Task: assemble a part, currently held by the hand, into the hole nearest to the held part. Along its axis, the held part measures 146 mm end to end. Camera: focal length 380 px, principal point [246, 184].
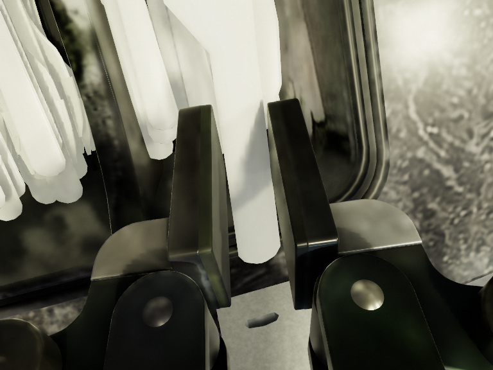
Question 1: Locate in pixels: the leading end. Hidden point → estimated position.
[261, 261]

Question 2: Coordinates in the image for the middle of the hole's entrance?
[262, 321]

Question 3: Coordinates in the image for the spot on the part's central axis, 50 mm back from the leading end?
[238, 129]

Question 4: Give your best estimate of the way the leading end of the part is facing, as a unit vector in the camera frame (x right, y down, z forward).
[0.13, 0.72, 0.68]

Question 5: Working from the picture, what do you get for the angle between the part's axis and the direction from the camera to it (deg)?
35.3°

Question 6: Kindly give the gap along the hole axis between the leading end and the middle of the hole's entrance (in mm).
66.1 mm

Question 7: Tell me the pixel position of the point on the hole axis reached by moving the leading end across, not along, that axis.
[244, 250]

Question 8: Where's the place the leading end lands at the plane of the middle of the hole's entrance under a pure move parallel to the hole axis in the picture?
[274, 329]

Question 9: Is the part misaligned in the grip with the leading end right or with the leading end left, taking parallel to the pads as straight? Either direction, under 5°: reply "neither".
neither

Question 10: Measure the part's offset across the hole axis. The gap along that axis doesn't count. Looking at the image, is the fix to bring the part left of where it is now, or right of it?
The fix is to bring it left.

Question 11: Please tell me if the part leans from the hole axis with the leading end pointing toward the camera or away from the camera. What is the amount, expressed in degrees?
Toward, 7.8°

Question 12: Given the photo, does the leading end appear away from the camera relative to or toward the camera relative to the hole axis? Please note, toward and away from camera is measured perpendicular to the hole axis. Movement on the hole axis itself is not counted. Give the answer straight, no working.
Toward
